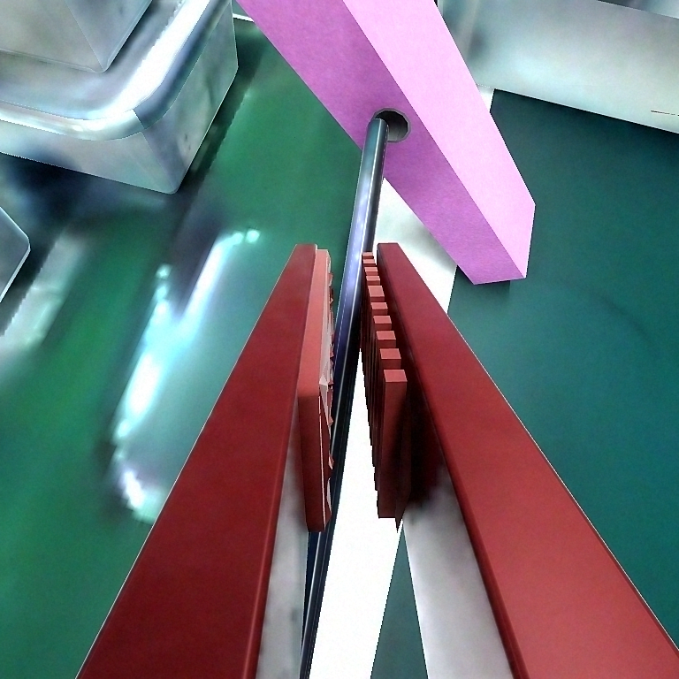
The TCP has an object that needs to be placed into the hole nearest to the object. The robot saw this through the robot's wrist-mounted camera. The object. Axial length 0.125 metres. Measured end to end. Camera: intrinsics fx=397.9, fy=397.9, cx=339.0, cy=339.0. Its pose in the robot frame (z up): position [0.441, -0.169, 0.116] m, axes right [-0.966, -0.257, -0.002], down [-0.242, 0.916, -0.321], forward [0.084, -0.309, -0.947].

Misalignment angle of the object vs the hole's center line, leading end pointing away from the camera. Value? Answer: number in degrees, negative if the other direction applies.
1.4
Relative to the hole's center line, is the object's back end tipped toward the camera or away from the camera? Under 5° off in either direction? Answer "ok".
ok
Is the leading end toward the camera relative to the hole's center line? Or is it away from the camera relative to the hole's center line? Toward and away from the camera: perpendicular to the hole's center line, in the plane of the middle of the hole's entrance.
toward
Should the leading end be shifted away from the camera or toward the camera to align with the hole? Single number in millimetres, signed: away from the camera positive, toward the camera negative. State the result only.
1.3
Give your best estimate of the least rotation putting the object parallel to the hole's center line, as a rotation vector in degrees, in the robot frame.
[-1, 0, -7]
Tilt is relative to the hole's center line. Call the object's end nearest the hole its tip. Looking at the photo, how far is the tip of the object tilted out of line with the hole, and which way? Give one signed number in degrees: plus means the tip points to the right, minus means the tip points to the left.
-6.6°
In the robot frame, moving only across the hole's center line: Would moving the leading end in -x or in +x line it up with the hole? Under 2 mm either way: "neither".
-x
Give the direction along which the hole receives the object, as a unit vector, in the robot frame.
[0.00, -1.00, 0.00]
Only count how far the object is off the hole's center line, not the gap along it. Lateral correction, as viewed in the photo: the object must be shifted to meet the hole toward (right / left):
Right
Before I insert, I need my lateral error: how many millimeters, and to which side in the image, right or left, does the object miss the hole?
3.1 mm, left
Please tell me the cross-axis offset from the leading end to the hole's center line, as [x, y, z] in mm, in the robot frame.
[-2.9, 0.0, -1.7]
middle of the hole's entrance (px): (390, 126)
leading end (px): (378, 125)
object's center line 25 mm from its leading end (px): (366, 207)
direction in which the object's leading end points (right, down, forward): [0.14, -0.93, 0.33]
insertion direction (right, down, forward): [0.26, -0.92, 0.31]
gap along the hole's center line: 2.2 mm
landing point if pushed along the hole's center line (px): (380, 118)
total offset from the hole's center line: 3.3 mm
